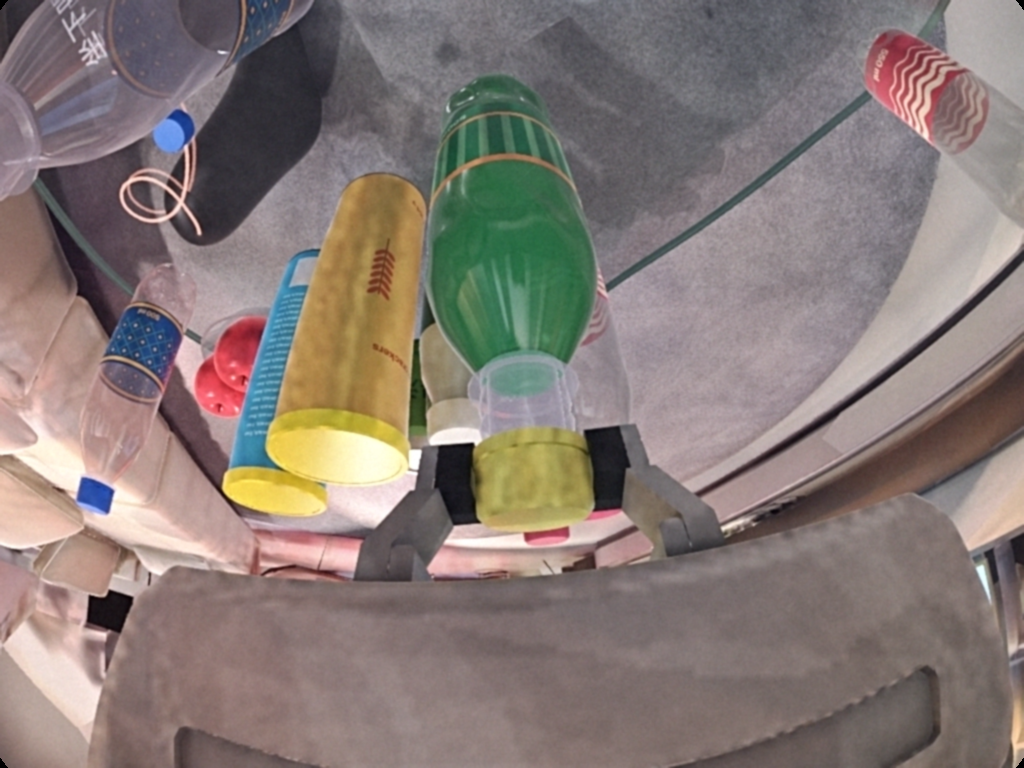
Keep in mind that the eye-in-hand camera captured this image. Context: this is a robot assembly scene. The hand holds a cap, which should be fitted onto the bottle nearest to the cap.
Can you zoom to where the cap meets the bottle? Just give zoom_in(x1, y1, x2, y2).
zoom_in(430, 400, 600, 570)
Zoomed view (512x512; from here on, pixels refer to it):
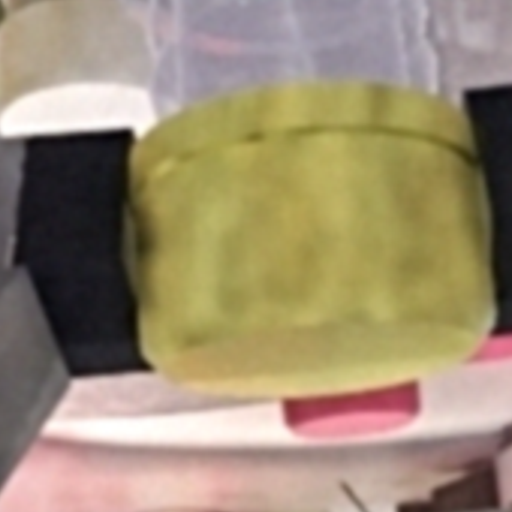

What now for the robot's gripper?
It's lined up and straight, so slide it straight on.
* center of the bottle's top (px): [298, 133]
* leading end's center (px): [302, 155]
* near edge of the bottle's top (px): [291, 70]
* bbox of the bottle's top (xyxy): [159, 69, 434, 186]
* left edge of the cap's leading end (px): [131, 169]
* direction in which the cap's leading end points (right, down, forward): [-0.07, -0.85, 0.52]
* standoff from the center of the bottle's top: 2.8 mm
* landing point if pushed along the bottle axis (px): [299, 126]
